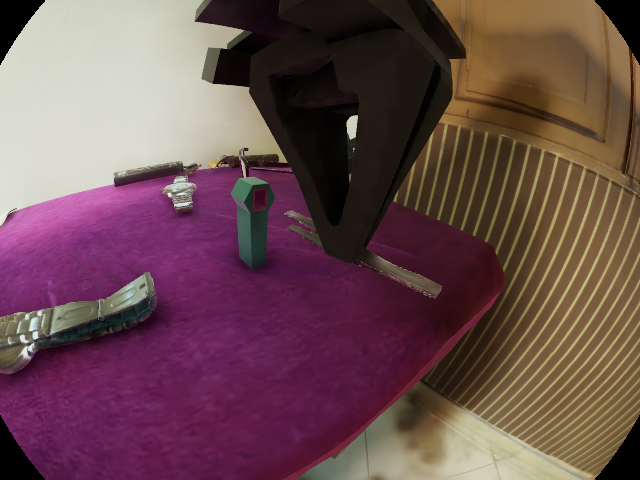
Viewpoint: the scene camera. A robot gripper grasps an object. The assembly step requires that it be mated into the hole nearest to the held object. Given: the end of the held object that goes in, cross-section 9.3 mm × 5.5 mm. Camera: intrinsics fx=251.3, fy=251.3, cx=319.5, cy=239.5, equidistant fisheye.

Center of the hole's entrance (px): (260, 199)
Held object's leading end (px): (288, 219)
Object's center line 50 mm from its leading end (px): (367, 258)
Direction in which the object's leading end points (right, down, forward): [-0.70, -0.36, 0.61]
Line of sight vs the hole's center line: 35°
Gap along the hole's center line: 26.0 mm
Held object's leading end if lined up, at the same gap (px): (285, 214)
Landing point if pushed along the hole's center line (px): (262, 204)
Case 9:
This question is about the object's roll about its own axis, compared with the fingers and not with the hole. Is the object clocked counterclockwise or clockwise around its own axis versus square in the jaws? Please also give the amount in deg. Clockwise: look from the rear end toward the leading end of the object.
Counterclockwise, 11°
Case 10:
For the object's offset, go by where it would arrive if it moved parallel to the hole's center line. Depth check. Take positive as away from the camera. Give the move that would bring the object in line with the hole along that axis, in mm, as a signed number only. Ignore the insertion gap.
-3.0
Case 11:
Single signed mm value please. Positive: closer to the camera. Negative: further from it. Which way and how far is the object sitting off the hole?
-3.0
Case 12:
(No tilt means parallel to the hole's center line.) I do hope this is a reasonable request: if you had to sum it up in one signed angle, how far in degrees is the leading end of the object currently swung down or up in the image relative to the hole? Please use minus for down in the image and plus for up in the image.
-3°
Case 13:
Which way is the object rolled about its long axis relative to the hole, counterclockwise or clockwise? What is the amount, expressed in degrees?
Counterclockwise, 11°
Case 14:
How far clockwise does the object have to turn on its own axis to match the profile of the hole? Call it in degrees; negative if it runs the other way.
+11
